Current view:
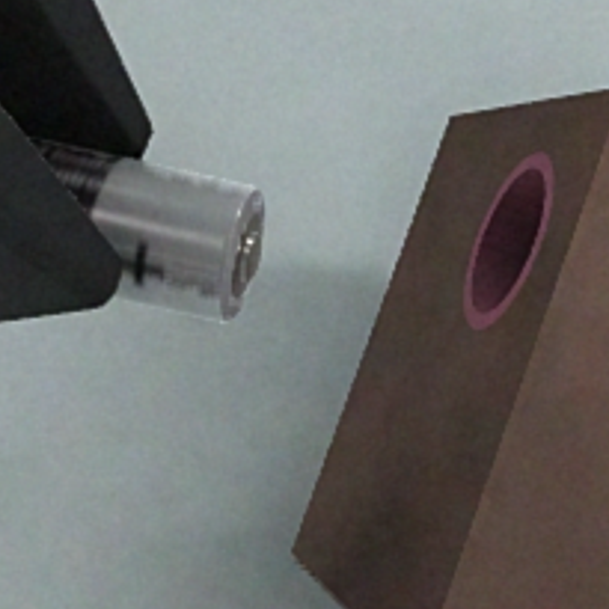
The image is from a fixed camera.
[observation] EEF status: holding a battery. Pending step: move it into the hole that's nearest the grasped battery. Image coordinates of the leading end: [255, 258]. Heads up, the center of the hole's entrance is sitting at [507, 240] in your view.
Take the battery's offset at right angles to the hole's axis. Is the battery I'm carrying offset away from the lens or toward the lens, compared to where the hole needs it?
It's offset toward the lens.

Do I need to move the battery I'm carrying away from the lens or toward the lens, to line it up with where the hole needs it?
I need to move it away from the lens.

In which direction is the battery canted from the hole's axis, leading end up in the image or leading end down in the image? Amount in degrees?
Up, 8°

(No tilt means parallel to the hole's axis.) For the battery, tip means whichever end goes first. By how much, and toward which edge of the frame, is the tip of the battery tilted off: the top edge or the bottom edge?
8° toward the top edge

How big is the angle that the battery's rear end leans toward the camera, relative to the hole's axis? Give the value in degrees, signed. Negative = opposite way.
-22

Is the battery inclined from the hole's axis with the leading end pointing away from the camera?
No

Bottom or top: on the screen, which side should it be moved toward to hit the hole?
top

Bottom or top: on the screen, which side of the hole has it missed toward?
bottom

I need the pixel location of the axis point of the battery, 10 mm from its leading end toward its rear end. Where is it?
[121, 228]

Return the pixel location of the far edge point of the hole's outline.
[483, 233]

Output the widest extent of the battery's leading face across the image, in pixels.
140 px

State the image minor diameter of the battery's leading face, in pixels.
30 px

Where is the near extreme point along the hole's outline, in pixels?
[533, 247]

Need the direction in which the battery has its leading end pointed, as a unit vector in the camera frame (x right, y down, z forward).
[0.97, 0.22, 0.04]

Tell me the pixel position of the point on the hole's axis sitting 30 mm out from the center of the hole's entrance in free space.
[135, 94]

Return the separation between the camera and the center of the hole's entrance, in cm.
12.1 cm

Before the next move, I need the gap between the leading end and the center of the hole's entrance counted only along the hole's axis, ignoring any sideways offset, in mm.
18.1 mm

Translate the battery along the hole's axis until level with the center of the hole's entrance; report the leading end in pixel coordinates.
[476, 337]
